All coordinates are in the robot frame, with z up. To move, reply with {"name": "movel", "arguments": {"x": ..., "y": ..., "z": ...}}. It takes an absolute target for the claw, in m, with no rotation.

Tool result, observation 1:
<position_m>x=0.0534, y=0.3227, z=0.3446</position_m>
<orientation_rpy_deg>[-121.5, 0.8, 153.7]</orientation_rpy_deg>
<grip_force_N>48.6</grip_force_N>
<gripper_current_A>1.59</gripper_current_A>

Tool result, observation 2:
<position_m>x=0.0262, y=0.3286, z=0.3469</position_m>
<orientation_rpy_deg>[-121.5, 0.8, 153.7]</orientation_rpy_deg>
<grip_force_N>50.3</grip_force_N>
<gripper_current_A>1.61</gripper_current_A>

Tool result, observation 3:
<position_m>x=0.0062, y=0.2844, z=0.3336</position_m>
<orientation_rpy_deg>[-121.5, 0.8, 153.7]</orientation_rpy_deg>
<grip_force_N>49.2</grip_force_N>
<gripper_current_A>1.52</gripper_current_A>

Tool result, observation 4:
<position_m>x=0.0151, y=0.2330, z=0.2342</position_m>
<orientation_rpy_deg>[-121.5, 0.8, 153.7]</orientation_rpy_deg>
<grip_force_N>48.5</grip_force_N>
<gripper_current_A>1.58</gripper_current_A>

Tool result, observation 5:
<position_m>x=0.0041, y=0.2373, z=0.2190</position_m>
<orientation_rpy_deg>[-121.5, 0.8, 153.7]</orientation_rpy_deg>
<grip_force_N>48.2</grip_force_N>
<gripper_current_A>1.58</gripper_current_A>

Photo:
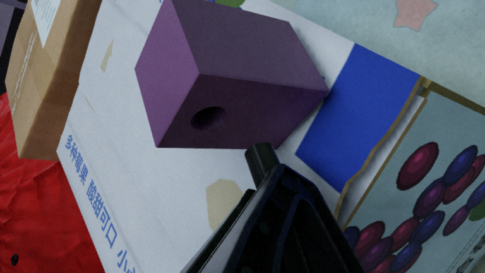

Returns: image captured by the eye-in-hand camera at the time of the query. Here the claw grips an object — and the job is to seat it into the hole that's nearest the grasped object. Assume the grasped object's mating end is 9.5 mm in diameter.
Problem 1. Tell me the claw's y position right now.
0.2373 m
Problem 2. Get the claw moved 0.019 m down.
{"name": "movel", "arguments": {"x": 0.0041, "y": 0.2373, "z": 0.2000}}
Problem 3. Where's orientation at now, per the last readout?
[-121.5, 0.8, 153.7]
